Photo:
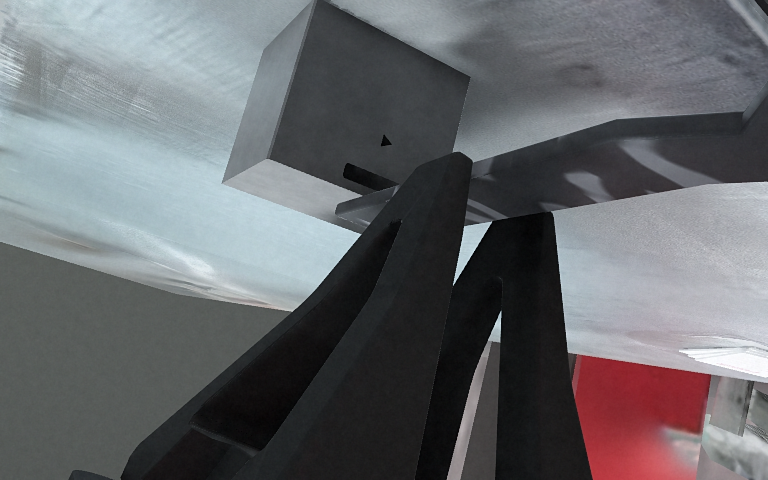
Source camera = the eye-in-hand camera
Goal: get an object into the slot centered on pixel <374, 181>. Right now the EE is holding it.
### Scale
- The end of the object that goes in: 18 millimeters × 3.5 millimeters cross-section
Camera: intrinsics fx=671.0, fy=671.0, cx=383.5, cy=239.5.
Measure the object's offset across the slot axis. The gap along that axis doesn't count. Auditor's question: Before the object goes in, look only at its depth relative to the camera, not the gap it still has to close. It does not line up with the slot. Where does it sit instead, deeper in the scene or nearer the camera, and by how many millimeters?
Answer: Nearer the camera, 8.1 mm

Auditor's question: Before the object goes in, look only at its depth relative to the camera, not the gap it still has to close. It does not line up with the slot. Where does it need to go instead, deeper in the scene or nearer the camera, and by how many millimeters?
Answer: Deeper in the scene, 8.1 mm

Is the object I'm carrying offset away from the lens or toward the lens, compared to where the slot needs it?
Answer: It's offset toward the lens.

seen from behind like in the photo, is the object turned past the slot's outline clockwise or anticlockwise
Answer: clockwise

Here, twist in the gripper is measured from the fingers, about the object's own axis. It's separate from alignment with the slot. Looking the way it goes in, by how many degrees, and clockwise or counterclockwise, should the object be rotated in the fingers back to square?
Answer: It should be rotated 8° clockwise back to square.

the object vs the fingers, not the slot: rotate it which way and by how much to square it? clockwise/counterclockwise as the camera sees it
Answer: clockwise, 8°

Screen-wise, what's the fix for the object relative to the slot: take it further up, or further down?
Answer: Take it further up on the screen.

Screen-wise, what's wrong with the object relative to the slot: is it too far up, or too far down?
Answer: It's too far down on the screen.

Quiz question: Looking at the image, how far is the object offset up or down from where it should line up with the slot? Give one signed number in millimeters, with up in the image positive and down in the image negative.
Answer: -9.4 mm
